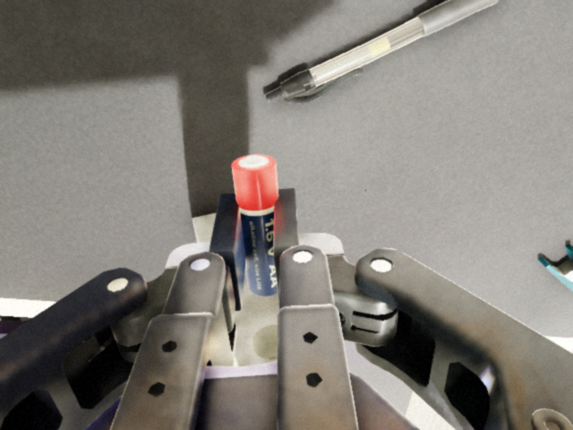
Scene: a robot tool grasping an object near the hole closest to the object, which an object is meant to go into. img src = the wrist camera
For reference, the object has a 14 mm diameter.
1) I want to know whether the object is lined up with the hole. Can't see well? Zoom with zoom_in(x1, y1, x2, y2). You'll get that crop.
zoom_in(140, 130, 440, 430)
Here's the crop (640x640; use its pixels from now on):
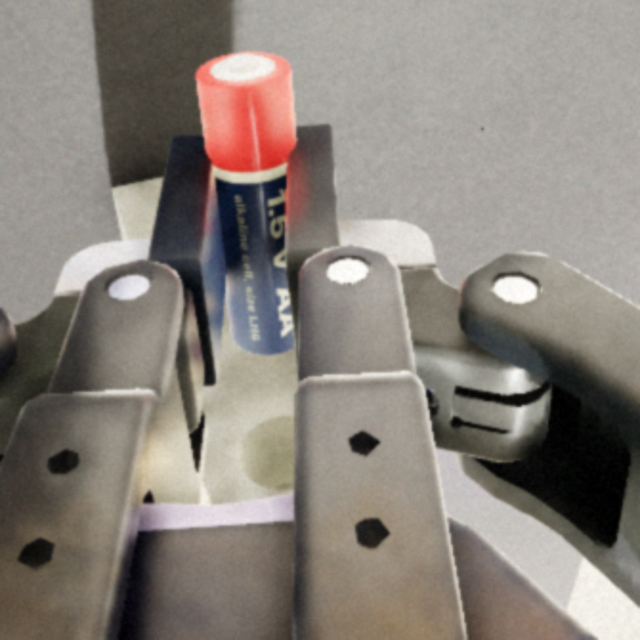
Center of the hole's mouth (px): (286, 451)
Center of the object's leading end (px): (271, 331)
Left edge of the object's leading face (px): (231, 336)
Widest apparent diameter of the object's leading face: 80 px
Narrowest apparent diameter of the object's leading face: 51 px
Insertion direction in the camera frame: [0.06, 0.86, 0.51]
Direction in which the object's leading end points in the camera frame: [0.06, 0.87, 0.49]
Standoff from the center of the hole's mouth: 28 mm
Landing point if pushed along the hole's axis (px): (282, 443)
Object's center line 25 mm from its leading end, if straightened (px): (258, 211)
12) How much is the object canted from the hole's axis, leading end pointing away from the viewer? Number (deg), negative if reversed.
-1
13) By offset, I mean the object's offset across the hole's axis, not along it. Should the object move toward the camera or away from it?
toward
